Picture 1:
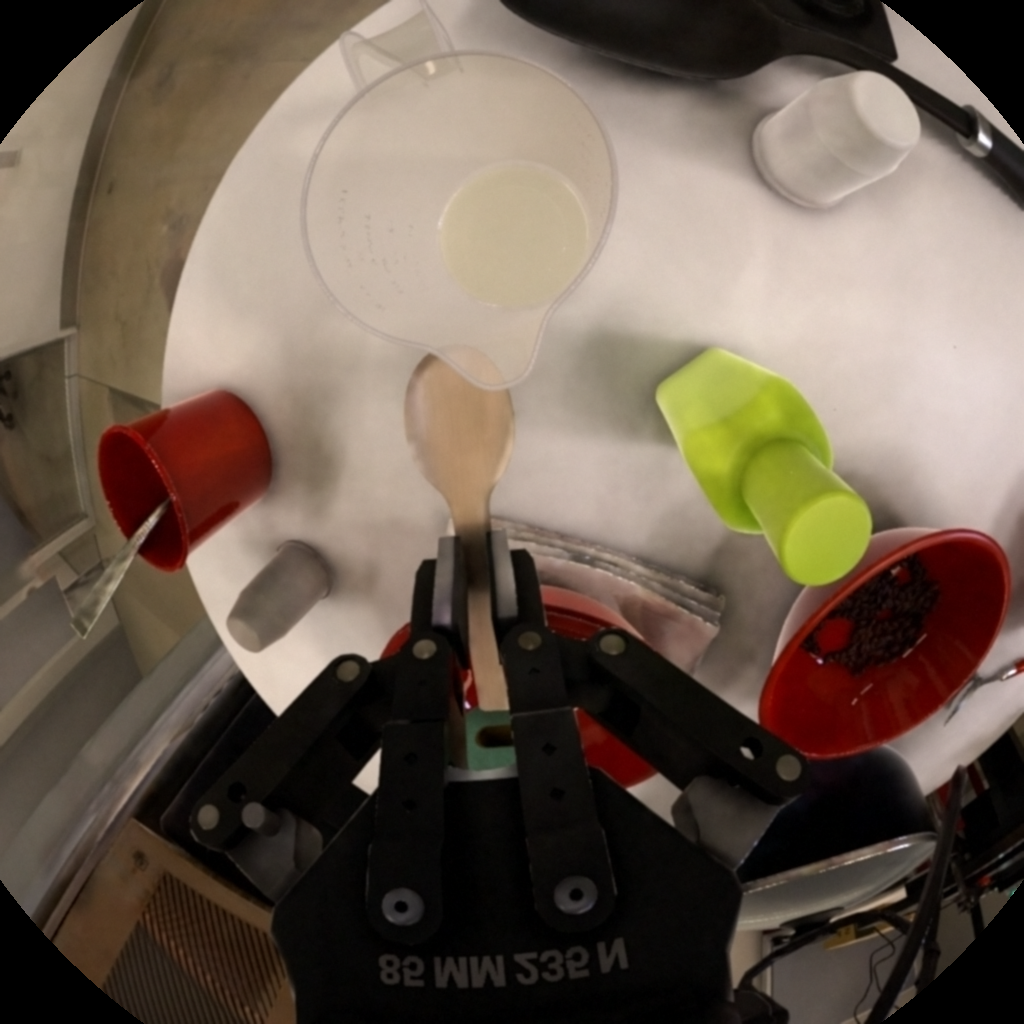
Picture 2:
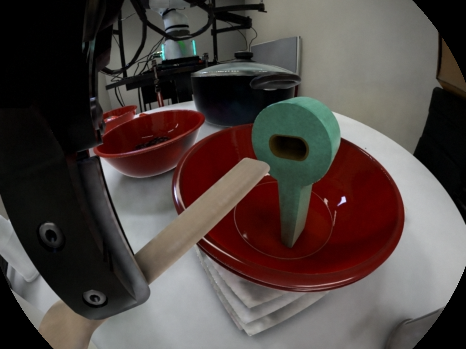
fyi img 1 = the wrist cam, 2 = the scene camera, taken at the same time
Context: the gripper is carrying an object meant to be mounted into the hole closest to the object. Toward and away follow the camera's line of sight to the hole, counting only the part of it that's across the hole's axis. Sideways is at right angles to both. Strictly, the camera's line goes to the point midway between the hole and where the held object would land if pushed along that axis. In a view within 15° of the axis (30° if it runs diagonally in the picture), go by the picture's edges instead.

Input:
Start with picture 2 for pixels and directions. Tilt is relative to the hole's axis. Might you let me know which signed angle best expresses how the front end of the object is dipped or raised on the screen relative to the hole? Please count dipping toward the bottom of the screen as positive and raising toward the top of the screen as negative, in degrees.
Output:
-5°

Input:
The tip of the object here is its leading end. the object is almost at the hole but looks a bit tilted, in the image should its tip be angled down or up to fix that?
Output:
its tip should be angled down.

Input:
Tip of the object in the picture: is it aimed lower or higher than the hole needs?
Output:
higher

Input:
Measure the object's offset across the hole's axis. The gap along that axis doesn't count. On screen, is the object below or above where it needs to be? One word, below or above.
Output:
above

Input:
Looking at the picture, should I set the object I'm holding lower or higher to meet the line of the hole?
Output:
lower

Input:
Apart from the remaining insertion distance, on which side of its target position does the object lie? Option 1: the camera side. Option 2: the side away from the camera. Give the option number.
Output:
2

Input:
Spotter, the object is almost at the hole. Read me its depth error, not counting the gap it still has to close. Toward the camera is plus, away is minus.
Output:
-1.3 mm

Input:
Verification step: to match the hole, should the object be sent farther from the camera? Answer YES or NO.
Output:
NO

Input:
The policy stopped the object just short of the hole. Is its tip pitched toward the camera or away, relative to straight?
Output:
Its tip is pitched toward the camera.
